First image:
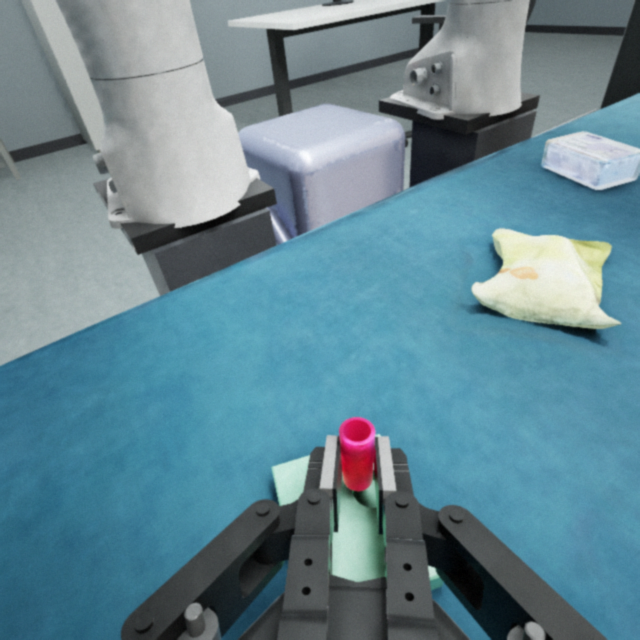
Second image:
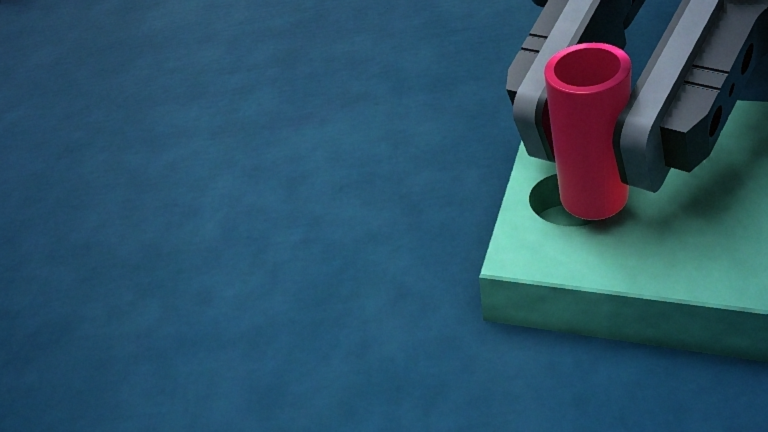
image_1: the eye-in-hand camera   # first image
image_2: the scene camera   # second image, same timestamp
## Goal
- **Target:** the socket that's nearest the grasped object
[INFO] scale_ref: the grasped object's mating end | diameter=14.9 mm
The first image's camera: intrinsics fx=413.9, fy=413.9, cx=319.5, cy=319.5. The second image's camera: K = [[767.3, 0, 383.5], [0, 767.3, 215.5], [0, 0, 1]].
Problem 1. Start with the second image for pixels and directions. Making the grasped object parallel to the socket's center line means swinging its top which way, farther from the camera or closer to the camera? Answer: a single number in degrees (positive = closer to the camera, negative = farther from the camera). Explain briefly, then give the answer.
If it were straight, the grasped object would be seen about 50° from end-on
It's seen about 45° from end-on
Its top leans 50 - 45 = 5° closer to the camera, so its bottom points farther from the camera
So: -5
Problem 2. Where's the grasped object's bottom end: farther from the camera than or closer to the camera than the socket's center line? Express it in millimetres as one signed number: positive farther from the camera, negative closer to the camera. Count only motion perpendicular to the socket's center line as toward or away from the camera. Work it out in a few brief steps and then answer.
The second image: bottom at [594, 198], socket at [571, 198]
The first image: bottom at [357, 478], socket at [371, 488]
Let g be the gap along the axis, d the offset away from the second image's camera, and s the offset to the right in the second image
s ≈ 5.0 mm
In the second image it looks 0.1 mm out along the axis: 0.76 g + 0.65 d - 0.01 s = 0.1
In the first image it looks 4.0 mm out along the axis: 0.46 g - 0.8 d - 0.39 s = 4.0
Solving: g = 4.4 mm, d = -4.9 mm
So: -4.9
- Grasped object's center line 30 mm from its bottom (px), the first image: [357, 438]
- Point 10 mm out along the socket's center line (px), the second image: [572, 164]
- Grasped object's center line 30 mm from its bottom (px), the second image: [588, 90]
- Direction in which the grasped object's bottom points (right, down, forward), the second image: [0.23, 0.69, 0.69]
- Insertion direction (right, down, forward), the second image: [0.14, 0.74, 0.65]
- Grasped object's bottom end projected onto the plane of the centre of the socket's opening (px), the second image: [593, 212]
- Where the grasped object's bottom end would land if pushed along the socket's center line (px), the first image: [358, 483]
